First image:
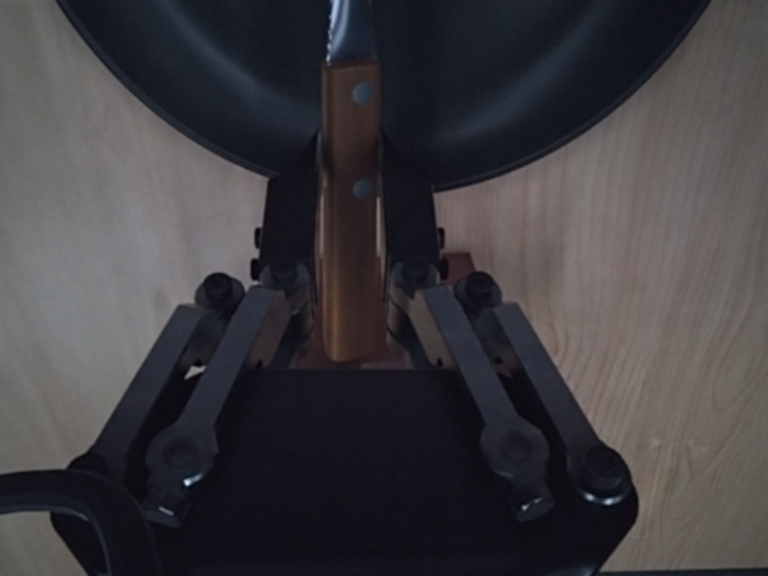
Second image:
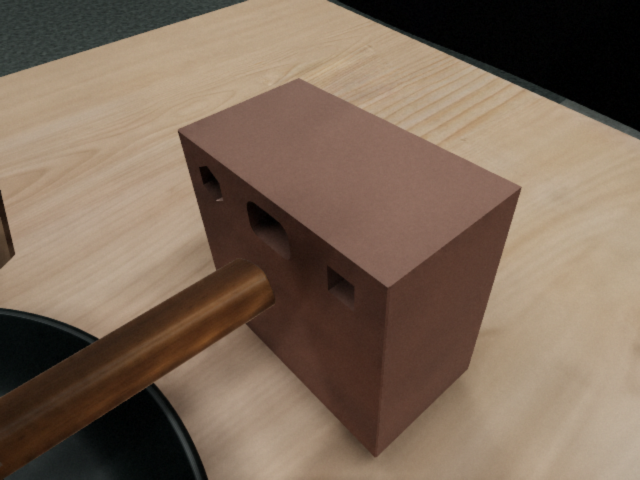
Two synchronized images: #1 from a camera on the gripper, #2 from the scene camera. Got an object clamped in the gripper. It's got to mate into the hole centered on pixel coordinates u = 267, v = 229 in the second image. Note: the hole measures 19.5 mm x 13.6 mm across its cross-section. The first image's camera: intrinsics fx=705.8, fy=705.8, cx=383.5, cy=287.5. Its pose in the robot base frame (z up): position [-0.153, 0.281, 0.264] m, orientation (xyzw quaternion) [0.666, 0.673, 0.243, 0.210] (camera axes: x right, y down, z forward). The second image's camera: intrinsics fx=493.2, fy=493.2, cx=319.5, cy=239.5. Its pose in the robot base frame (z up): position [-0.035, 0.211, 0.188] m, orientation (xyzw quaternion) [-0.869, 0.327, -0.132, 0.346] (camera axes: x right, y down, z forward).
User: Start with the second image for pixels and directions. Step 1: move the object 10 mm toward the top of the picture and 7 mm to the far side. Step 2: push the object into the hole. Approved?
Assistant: No. Roll the object 18 degrees clockwise, as seen from its back end. Then make that move, and push it straight in.

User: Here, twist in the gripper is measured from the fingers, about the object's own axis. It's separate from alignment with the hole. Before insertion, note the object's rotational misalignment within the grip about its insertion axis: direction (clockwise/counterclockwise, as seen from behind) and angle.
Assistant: Counterclockwise, 22°
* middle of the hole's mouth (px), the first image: [385, 375]
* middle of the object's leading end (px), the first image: [349, 349]
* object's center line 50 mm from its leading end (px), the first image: [349, 222]
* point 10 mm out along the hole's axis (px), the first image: [386, 354]
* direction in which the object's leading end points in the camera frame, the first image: [-0.03, 0.79, 0.61]
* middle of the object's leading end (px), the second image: [259, 278]
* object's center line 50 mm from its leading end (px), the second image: [66, 399]
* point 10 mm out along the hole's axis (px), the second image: [238, 247]
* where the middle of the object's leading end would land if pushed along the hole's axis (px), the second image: [295, 255]
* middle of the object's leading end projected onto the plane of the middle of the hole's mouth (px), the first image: [349, 375]
